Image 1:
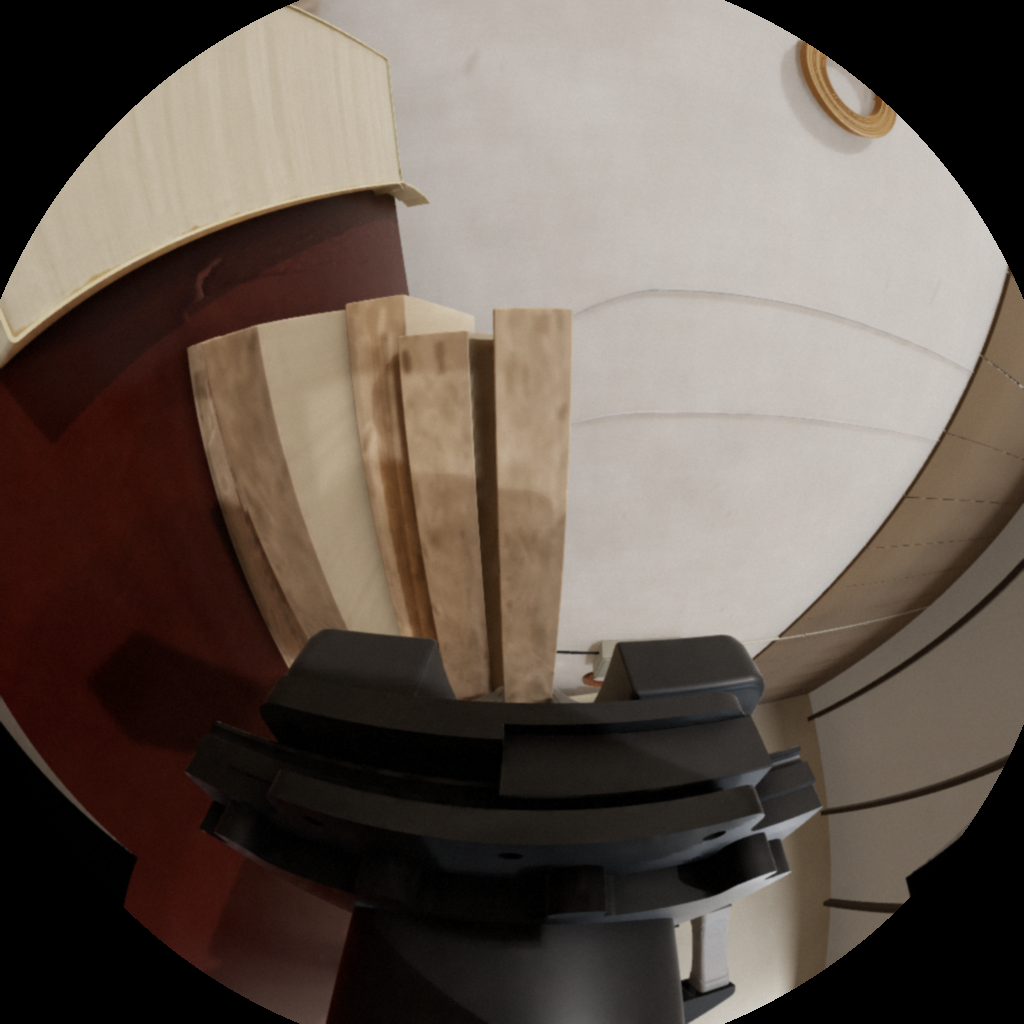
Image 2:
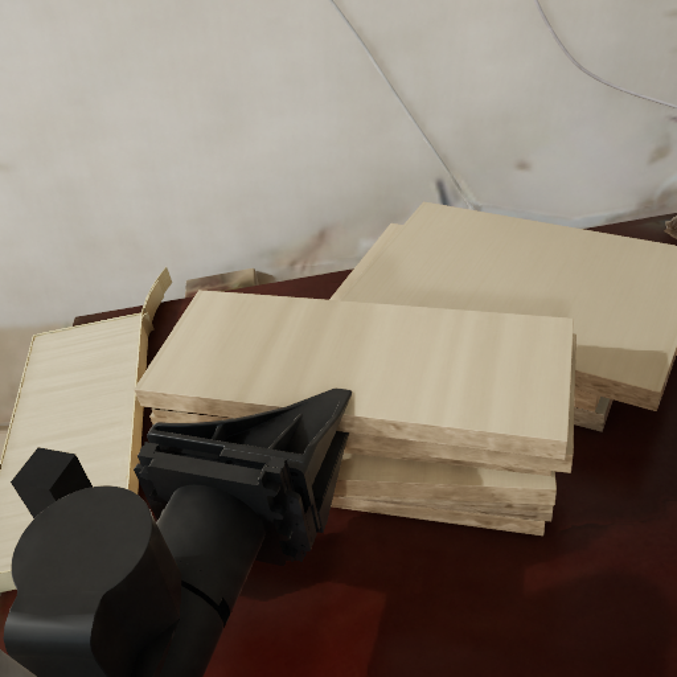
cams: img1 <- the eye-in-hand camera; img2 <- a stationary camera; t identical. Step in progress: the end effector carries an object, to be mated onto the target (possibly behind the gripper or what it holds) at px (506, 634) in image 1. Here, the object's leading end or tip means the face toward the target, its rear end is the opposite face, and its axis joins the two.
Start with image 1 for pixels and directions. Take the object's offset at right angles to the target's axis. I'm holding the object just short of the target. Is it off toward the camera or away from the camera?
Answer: It's off toward the camera.
